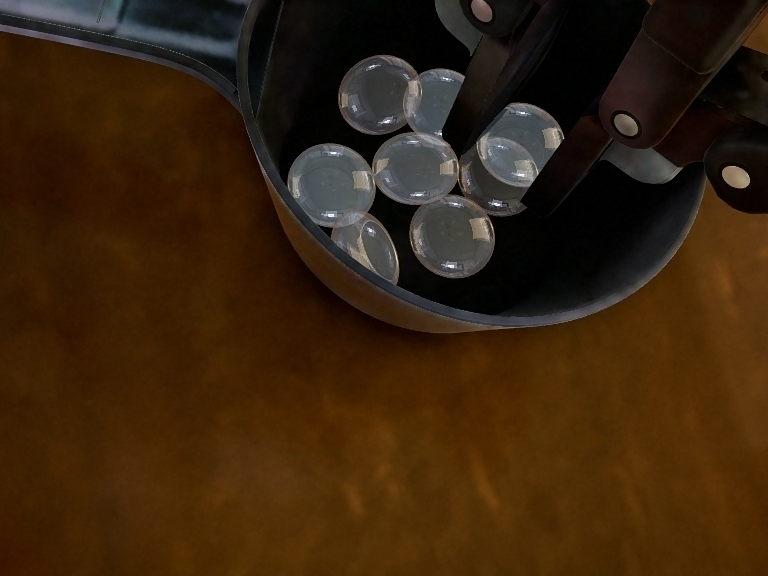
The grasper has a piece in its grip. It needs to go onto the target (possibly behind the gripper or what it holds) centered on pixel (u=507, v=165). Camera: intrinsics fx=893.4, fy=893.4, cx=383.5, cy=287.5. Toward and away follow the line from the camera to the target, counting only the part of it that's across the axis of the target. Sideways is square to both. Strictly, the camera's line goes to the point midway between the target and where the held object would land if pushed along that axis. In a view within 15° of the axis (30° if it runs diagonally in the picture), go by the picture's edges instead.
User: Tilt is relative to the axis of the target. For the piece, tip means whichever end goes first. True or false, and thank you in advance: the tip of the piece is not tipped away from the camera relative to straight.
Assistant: False

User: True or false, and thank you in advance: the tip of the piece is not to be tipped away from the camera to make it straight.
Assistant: True

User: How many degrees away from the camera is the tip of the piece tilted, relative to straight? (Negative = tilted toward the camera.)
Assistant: 3°

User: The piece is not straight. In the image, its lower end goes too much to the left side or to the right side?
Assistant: right

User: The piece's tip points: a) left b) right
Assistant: b

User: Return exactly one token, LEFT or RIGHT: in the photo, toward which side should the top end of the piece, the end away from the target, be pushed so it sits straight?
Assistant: RIGHT
